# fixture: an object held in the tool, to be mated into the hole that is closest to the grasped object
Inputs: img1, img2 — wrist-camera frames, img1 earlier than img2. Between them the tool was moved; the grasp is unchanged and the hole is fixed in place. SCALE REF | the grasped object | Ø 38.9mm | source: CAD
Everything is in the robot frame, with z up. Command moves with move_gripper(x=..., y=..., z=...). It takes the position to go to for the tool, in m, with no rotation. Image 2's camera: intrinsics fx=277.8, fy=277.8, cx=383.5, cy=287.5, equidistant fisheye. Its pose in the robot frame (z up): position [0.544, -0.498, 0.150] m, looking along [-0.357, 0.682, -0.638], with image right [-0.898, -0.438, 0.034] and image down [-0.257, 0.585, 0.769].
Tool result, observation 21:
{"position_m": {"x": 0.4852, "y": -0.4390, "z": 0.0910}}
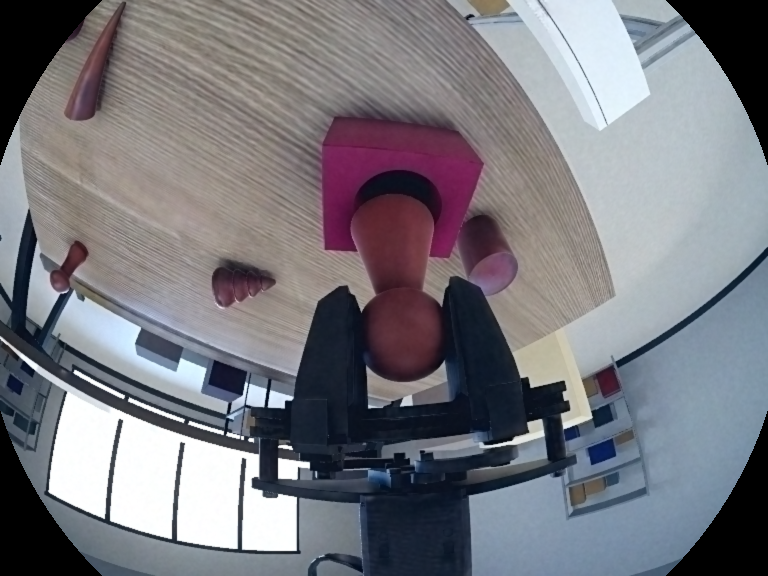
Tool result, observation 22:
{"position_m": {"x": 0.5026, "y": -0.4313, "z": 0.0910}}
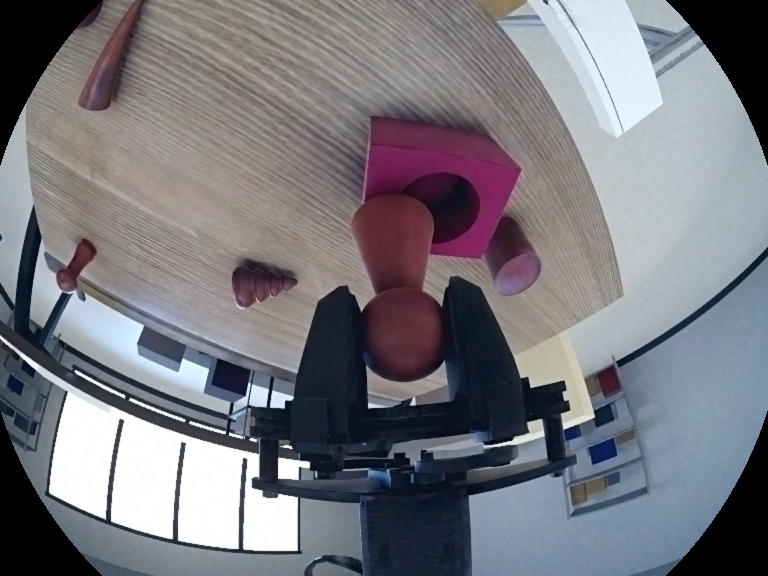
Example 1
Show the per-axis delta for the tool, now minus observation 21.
{"x": 0.0174, "y": 0.0077, "z": 0.0000}
